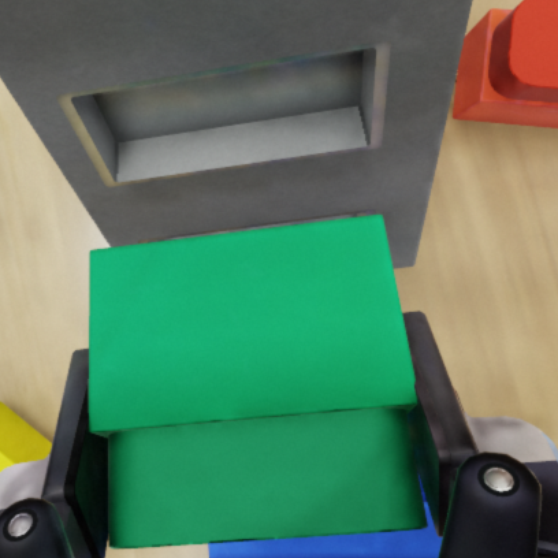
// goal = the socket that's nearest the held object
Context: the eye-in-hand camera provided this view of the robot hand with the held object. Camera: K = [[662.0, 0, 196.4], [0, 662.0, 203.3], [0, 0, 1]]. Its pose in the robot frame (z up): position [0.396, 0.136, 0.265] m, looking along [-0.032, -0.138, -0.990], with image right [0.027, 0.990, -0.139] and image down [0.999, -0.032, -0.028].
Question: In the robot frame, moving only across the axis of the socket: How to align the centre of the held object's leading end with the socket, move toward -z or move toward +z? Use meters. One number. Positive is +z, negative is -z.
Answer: +0.0107
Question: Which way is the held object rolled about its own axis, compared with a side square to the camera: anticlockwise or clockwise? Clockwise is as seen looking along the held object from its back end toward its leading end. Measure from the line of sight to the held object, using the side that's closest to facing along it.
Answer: anticlockwise
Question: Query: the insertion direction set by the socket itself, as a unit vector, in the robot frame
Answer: [-0.87, -0.09, -0.49]
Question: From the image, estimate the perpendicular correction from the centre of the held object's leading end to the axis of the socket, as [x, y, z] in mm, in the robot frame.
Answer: [-6.1, 1.1, 10.7]
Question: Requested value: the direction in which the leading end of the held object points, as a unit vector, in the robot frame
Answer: [-0.92, -0.09, -0.39]
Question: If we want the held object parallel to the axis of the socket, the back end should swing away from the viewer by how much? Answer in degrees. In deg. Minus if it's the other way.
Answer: -6
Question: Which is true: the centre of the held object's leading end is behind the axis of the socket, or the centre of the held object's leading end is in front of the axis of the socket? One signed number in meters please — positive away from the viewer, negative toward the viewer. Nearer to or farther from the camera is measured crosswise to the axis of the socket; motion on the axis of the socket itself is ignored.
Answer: +0.0123
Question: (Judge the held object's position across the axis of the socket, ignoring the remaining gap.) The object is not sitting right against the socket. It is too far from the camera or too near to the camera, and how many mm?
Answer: Too far from the camera, by 12.3 mm.
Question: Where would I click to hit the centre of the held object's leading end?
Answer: (239, 256)
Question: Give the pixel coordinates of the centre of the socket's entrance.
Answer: (229, 123)
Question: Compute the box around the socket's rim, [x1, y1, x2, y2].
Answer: [69, 47, 376, 183]
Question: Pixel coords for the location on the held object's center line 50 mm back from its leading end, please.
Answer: (262, 491)
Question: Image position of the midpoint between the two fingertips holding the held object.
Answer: (250, 350)
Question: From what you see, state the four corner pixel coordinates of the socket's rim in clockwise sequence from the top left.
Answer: (69, 97), (376, 47), (370, 145), (115, 183)
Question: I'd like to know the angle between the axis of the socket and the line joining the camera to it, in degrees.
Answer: 52°
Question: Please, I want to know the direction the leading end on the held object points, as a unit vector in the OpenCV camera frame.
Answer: [-0.06, -0.90, 0.42]
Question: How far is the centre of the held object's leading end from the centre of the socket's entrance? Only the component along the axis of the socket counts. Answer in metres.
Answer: 0.0295 m
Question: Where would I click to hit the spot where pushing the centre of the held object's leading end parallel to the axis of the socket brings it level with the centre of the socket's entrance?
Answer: (230, 153)
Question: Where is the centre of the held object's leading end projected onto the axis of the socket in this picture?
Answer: (240, 231)
